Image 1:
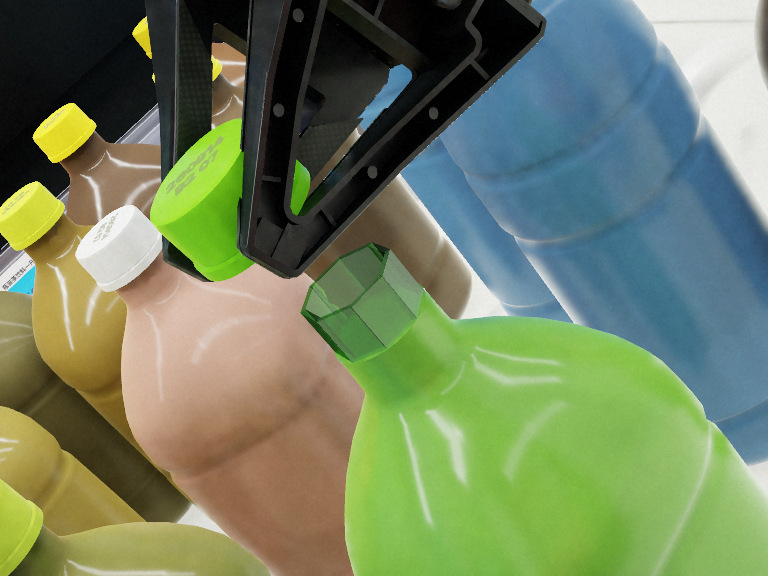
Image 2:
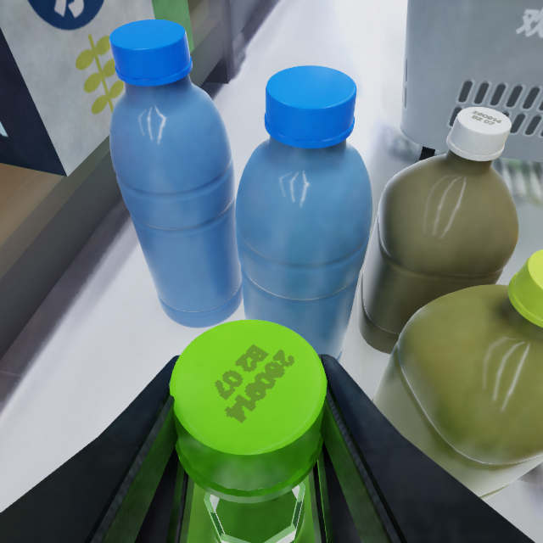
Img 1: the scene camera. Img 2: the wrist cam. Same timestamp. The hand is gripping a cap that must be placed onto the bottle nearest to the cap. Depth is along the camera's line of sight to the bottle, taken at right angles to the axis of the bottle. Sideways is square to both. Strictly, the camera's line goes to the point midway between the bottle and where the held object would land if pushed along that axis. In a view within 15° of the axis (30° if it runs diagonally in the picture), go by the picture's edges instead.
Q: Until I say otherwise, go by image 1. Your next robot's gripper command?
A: Tilt the cap's back end 7 degrees right, pivoting on its lower end. Shift the cap 6.6 mm right and 3.6 mm farther from the camera. Then push it straight on.
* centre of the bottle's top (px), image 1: (344, 281)
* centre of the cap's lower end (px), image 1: (255, 222)
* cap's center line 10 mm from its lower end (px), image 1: (223, 193)
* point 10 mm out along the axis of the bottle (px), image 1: (319, 251)
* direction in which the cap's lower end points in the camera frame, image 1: [0.65, 0.60, 0.47]
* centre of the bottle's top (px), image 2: (254, 492)
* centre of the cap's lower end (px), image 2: (249, 423)
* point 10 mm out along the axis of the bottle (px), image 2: (253, 481)
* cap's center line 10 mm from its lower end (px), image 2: (249, 399)
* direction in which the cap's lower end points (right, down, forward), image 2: [-0.02, 0.73, 0.68]
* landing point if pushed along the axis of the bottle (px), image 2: (254, 461)
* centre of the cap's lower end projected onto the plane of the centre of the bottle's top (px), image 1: (327, 304)
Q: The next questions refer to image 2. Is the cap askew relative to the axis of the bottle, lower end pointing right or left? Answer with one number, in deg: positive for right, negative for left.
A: -3
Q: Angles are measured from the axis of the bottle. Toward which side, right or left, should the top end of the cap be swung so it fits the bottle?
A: left
